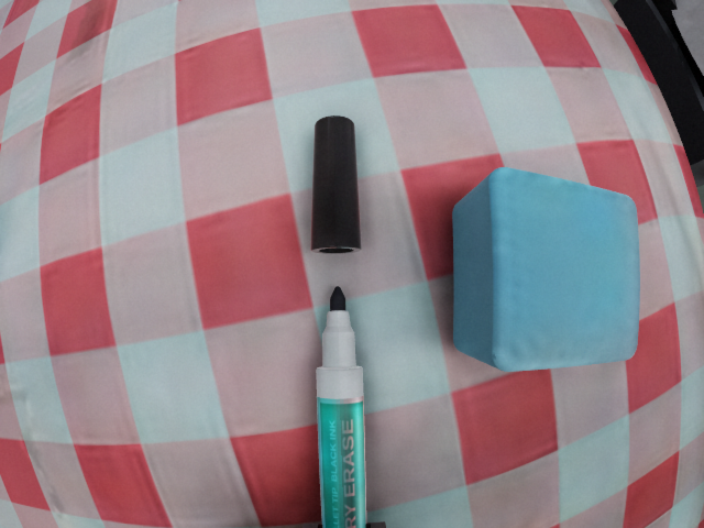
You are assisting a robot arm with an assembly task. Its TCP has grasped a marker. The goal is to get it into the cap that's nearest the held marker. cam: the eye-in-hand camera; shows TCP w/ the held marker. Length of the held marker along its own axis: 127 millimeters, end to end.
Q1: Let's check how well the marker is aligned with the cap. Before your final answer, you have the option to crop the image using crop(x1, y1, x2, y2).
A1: crop(280, 190, 430, 340)
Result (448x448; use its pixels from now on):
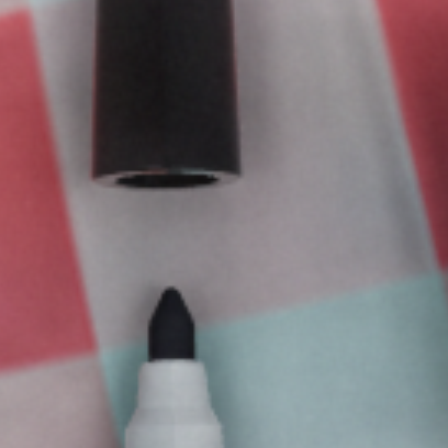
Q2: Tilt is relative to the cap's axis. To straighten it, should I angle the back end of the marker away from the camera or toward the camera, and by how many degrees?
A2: Away from the camera, 7 degrees
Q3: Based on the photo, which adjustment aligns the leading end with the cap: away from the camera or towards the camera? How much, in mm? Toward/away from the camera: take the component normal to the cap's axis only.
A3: Unclear from this view: probably between 6.0 mm towards and 5.0 mm away. A closer look or another angle would help.
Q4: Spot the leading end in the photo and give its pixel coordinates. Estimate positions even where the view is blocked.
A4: (170, 288)
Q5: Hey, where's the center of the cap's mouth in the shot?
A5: (167, 180)
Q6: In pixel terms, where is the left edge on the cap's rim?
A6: (115, 181)
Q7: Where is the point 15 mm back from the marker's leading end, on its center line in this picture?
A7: (173, 425)
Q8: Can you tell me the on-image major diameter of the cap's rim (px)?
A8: 102 px
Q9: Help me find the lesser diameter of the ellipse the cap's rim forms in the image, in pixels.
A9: 14 px
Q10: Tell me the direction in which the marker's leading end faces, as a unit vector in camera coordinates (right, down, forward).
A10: [-0.03, -0.98, 0.22]
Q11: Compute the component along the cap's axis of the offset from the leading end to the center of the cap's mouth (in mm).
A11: 11.3 mm
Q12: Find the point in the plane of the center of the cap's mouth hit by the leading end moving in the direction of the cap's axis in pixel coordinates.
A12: (168, 185)
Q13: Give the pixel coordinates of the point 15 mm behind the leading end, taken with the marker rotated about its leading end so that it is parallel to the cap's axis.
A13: (174, 425)
